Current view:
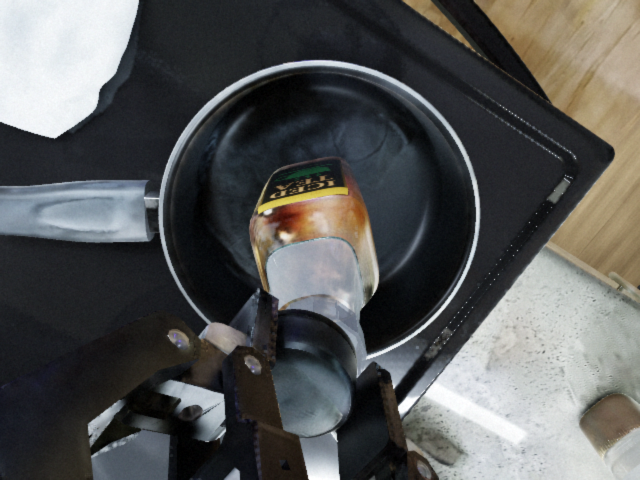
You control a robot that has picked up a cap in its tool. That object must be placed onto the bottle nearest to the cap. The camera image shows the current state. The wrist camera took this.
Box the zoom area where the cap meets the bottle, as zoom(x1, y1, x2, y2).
zoom(220, 270, 430, 480)
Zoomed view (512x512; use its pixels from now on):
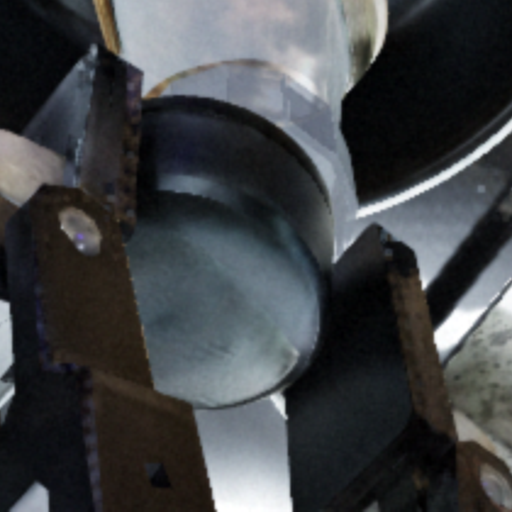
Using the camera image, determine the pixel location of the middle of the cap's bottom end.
[198, 209]
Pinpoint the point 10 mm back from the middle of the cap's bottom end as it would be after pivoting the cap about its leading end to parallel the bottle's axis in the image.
[196, 252]
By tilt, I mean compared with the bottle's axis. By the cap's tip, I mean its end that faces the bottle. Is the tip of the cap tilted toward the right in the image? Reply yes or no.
yes
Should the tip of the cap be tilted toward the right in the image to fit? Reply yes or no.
no
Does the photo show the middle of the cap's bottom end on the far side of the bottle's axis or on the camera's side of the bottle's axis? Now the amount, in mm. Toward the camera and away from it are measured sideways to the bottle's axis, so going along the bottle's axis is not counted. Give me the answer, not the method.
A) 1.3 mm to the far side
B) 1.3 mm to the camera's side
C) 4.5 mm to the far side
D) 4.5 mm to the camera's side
D
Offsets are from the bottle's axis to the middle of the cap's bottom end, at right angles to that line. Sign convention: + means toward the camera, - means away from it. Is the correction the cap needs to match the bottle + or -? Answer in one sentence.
The correction is -.
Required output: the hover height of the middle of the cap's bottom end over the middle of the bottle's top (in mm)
5.0
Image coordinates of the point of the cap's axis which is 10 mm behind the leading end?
[190, 258]
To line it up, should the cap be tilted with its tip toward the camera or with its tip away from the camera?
Tilt it 6° with its tip away from the camera.
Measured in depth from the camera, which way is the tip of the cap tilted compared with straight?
Toward the camera
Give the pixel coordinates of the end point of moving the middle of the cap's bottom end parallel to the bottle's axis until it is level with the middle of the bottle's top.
[200, 189]
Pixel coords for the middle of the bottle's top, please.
[238, 217]
